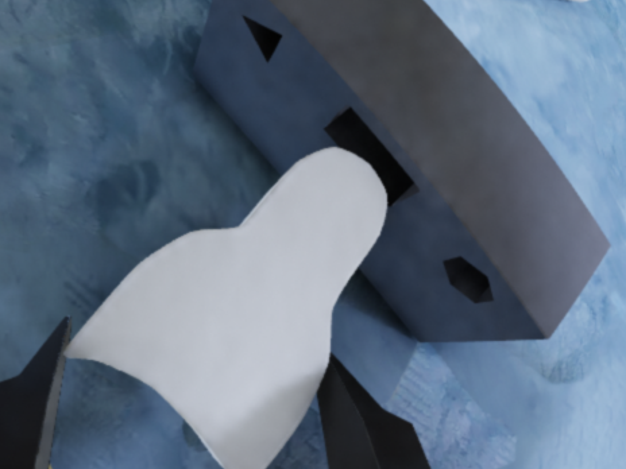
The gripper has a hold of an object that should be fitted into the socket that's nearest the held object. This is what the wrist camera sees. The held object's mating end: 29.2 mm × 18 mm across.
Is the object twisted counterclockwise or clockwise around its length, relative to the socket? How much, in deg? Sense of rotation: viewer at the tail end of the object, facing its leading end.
0°
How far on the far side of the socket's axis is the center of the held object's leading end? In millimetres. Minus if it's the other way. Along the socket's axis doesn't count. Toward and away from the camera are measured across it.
-0.3
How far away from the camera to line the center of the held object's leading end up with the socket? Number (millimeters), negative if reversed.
0.3
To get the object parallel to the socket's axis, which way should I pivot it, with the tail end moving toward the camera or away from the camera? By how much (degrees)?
Away, 2°
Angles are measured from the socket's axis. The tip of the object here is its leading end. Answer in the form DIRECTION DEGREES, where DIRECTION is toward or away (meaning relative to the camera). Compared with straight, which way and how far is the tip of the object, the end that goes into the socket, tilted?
away 2
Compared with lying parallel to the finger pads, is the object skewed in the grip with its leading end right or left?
Right
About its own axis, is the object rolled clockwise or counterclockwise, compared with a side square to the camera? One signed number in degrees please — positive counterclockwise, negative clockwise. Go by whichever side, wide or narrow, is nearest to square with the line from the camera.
-7
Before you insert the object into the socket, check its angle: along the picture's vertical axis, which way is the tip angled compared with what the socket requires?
Up
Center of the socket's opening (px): (370, 157)
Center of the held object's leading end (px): (355, 171)
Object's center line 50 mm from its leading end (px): (243, 308)
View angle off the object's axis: 60°
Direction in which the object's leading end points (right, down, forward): [0.63, -0.72, 0.30]
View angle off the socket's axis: 59°
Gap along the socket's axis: 6.8 mm
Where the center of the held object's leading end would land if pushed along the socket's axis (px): (370, 158)
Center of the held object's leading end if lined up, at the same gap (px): (354, 171)
